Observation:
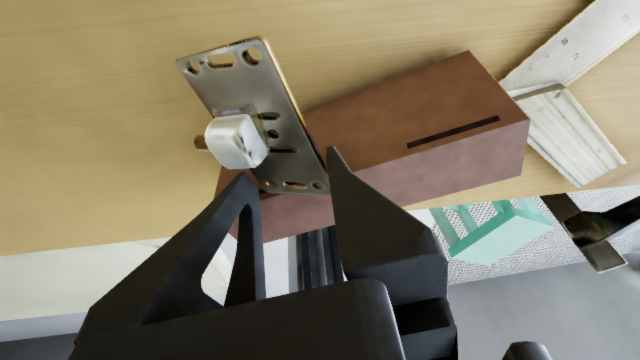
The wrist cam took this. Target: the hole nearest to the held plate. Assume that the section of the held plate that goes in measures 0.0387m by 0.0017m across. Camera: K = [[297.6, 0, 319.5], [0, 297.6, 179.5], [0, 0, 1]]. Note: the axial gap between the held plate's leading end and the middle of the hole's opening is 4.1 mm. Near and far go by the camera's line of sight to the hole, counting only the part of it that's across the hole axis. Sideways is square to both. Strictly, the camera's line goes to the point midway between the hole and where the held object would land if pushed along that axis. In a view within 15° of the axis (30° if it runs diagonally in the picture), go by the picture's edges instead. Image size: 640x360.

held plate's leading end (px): (299, 193)
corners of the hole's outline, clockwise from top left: (259, 189), (329, 167), (330, 172), (258, 195)
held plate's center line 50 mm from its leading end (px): (250, 107)
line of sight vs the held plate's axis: 45 degrees
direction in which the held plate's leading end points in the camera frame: [0.30, 0.65, 0.70]
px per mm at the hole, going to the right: 1.9
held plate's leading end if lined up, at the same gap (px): (289, 176)
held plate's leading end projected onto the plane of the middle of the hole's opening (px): (303, 198)
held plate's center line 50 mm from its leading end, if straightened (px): (241, 112)
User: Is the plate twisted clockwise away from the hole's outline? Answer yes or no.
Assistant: Yes
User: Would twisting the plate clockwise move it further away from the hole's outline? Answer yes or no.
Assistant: Yes
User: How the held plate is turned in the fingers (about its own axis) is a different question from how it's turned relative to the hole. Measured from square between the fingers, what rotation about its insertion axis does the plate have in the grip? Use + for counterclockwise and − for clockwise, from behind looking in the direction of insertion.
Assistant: -23°
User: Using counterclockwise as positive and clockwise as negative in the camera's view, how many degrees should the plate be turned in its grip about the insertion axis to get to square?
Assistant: +23°
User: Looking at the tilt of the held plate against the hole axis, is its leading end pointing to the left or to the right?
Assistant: left
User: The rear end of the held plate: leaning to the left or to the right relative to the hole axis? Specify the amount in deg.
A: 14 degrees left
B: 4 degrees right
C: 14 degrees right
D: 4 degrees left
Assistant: B
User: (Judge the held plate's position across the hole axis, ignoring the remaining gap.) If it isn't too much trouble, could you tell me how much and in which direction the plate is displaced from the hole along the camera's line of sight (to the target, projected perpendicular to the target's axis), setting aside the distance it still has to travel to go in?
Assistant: 14.2 mm toward the camera
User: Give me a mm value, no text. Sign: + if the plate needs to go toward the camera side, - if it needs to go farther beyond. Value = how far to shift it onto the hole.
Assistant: -14.2
